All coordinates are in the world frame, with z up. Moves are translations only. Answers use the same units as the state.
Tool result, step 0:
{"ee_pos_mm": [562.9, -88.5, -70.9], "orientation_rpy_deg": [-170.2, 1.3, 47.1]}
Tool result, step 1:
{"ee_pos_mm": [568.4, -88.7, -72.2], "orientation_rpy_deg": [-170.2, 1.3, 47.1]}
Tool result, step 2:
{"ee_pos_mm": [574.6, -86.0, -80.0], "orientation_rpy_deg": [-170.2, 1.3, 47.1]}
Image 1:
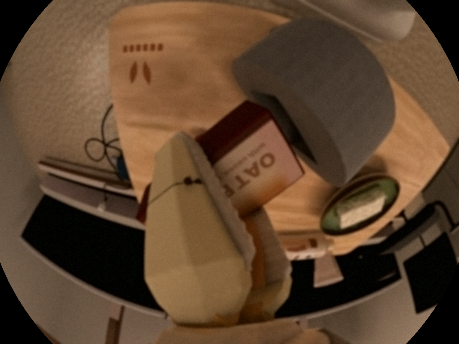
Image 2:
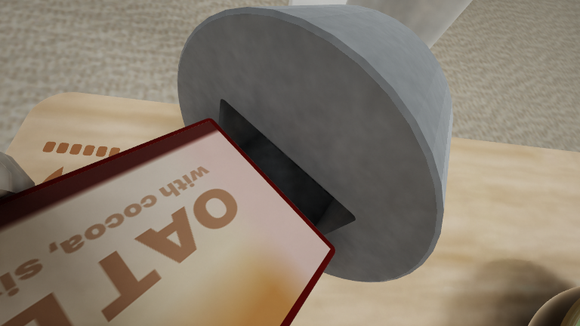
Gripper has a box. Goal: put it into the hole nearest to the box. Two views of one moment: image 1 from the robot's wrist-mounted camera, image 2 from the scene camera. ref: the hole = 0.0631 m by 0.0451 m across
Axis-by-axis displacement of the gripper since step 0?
[11.7, 2.5, -9.1]
